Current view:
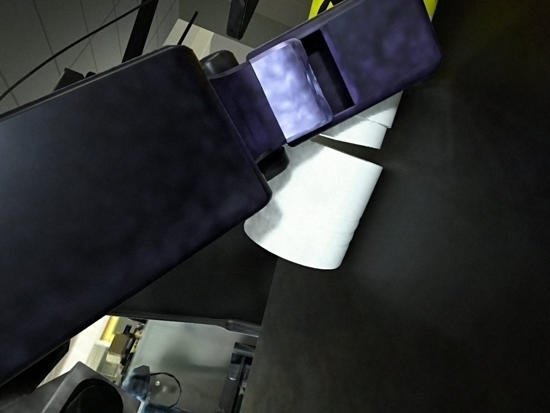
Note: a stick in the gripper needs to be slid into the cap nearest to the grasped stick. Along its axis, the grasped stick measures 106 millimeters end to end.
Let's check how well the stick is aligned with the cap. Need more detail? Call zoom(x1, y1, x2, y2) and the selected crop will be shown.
zoom(260, 70, 420, 230)
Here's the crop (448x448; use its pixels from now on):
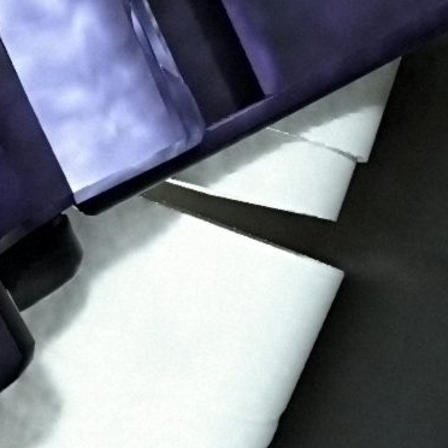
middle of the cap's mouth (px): x=197, y=216
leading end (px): x=210, y=194
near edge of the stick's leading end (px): x=210, y=195
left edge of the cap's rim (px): x=64, y=165
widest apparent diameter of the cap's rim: 287 px
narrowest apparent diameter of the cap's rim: 4 px
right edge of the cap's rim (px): x=333, y=267
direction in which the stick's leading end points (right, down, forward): [-0.24, 0.95, 0.22]
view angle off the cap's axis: 89°
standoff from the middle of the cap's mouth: 2.4 mm
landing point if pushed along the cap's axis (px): x=200, y=217

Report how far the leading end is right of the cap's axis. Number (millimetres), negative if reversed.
0.4

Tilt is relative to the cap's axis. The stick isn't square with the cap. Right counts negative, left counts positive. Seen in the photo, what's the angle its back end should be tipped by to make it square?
-6°

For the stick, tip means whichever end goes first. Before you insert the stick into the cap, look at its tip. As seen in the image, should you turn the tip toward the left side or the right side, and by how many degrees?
The left side, 6 degrees
